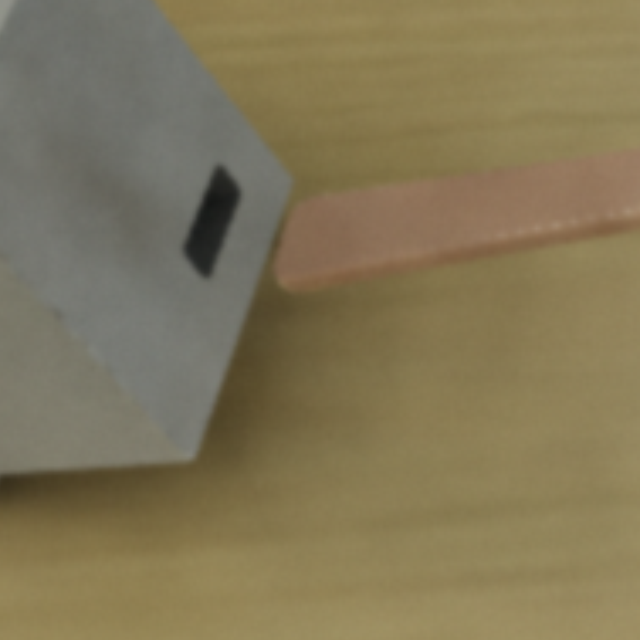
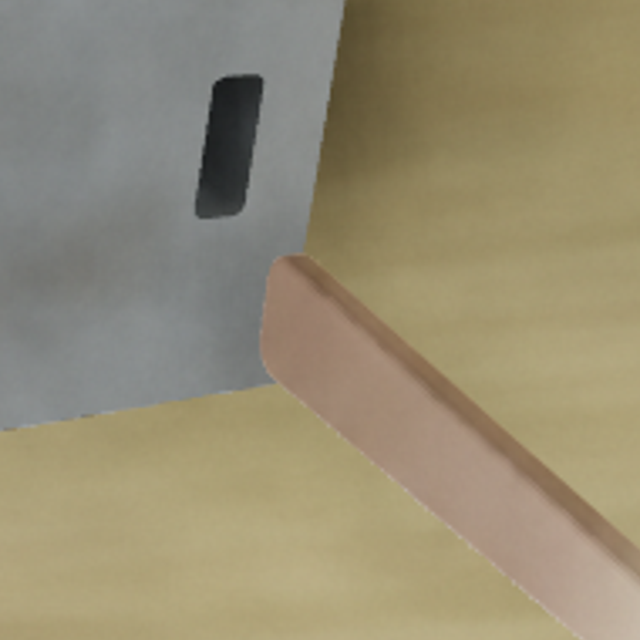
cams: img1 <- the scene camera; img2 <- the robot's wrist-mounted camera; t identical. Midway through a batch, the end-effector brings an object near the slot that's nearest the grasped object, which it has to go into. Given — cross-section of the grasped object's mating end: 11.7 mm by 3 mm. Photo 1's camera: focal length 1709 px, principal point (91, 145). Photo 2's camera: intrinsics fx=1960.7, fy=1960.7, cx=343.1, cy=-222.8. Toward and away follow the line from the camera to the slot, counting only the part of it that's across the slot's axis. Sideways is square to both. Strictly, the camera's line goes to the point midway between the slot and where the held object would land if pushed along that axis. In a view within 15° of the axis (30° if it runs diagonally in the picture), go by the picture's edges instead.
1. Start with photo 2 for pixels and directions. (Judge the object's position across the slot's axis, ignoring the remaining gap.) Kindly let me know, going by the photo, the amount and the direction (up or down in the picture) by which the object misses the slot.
Down, 8.3 mm
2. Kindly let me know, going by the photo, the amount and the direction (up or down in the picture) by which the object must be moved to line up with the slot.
Up, 8.3 mm
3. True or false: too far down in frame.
True
